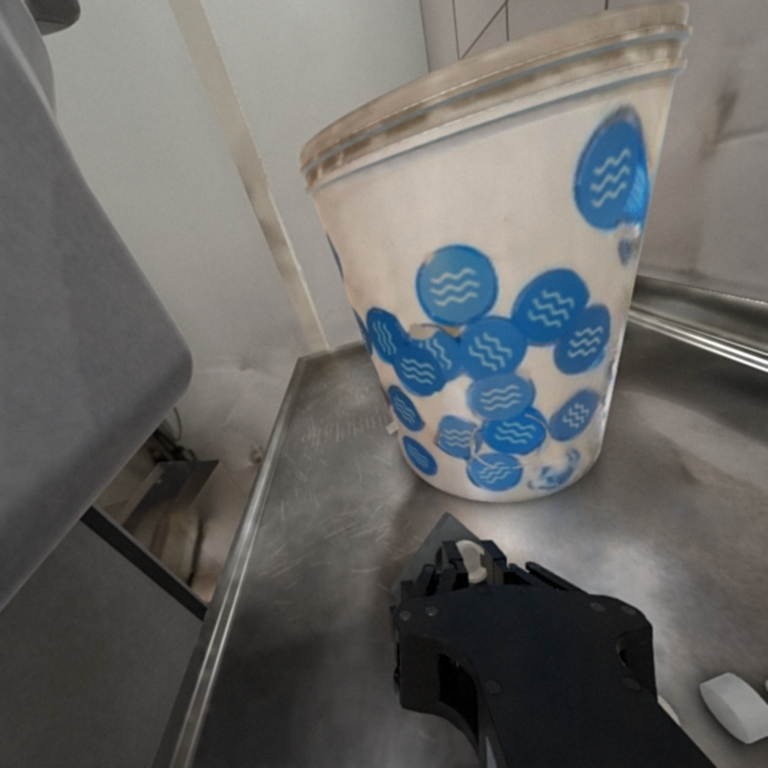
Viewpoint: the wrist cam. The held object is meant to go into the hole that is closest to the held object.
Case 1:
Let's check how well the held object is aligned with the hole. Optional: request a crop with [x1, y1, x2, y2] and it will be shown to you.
[400, 500, 500, 600]
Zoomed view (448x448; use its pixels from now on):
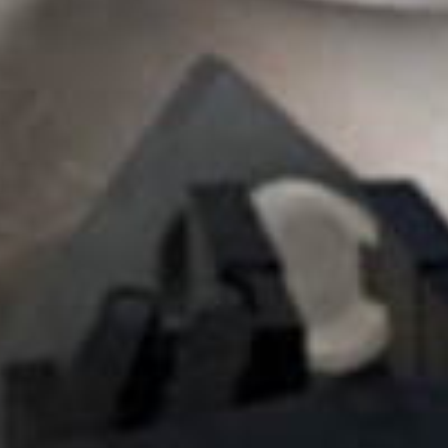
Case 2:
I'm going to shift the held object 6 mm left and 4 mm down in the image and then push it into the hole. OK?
Yes. It's already straight, so go ahead.
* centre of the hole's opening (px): [225, 273]
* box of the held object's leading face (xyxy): [224, 179, 368, 343]
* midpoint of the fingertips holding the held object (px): [306, 255]
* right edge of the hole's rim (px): [295, 273]
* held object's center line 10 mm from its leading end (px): [315, 274]
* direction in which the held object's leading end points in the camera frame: [0.01, 0.35, 0.94]
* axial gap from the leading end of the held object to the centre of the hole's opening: 14 mm
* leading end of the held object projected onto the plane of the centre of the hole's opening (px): [269, 238]
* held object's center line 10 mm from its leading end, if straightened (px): [317, 276]
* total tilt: 2°
